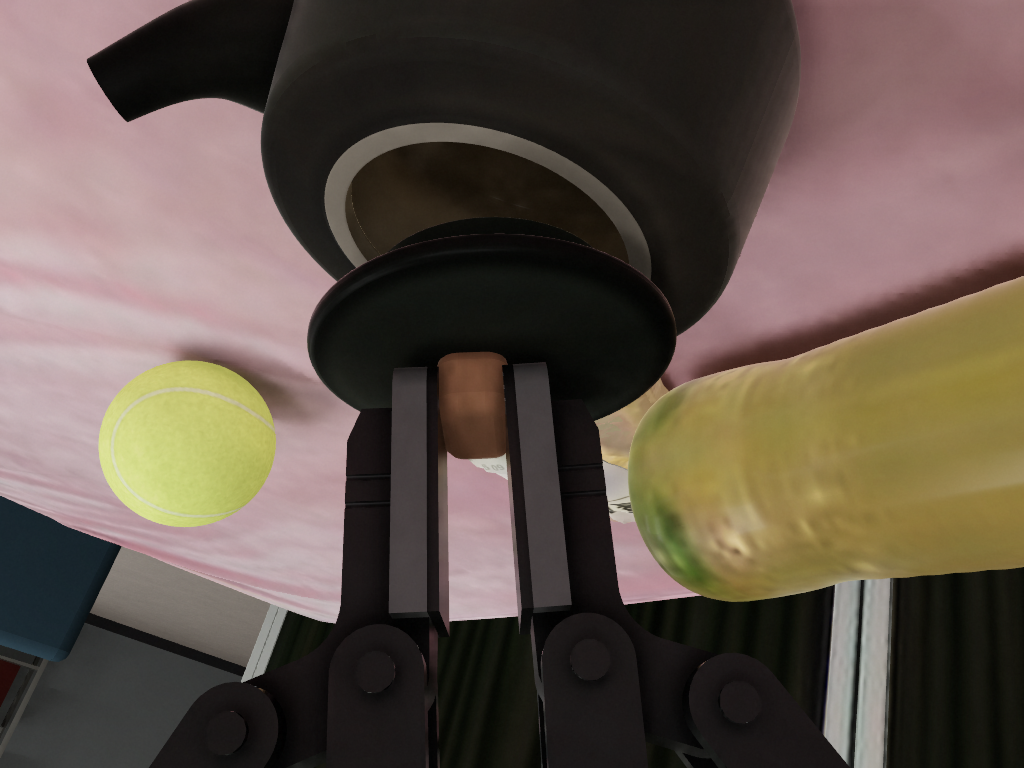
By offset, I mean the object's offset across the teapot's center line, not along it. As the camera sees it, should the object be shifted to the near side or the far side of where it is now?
the near side

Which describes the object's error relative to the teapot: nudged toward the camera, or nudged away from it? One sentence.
It's nudged away from the camera.

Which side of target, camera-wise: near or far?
Far.

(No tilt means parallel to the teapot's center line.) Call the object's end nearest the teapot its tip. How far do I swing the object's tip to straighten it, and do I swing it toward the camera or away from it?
3°, toward the camera

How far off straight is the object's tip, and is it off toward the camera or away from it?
3°, away from the camera

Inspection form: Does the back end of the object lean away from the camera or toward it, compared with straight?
The back end leans 3° toward the camera.

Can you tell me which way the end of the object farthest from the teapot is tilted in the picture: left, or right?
Right

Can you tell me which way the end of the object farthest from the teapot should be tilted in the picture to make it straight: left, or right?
Left

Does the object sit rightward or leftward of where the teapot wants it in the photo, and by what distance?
Rightward, 3.4 mm

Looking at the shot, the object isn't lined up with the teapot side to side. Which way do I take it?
Left

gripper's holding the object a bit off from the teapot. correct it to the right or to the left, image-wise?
to the left
